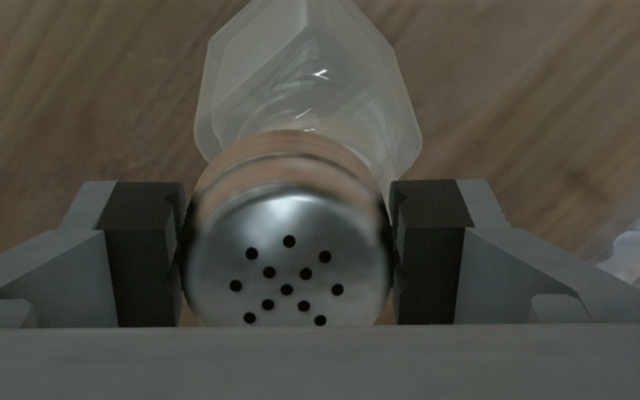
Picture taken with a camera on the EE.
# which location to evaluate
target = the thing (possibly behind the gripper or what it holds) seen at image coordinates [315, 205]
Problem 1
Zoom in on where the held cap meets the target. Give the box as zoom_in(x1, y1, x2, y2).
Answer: zoom_in(120, 0, 510, 390)
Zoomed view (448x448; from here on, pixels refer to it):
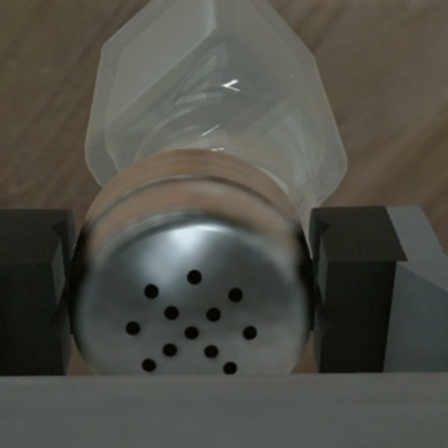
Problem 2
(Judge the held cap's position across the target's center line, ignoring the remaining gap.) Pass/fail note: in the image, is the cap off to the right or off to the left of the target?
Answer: Off to the left
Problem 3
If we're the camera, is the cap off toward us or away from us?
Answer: toward us
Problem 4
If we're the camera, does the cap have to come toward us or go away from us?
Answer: away from us
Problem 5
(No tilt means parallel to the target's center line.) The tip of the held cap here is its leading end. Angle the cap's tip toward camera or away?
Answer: toward
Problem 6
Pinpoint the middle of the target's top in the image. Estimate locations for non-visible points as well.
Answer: (224, 235)
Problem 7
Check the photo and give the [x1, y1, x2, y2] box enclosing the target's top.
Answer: [125, 145, 321, 316]
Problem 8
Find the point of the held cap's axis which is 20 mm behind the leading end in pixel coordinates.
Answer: (191, 323)
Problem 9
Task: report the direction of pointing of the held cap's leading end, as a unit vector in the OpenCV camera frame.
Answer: [-0.03, -0.37, 0.93]
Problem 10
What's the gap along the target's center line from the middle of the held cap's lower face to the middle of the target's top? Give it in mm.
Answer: 7.6 mm
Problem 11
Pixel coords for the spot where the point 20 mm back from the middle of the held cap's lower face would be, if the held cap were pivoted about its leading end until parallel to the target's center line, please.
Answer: (193, 340)
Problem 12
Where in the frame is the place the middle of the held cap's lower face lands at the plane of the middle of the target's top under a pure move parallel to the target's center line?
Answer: (192, 233)
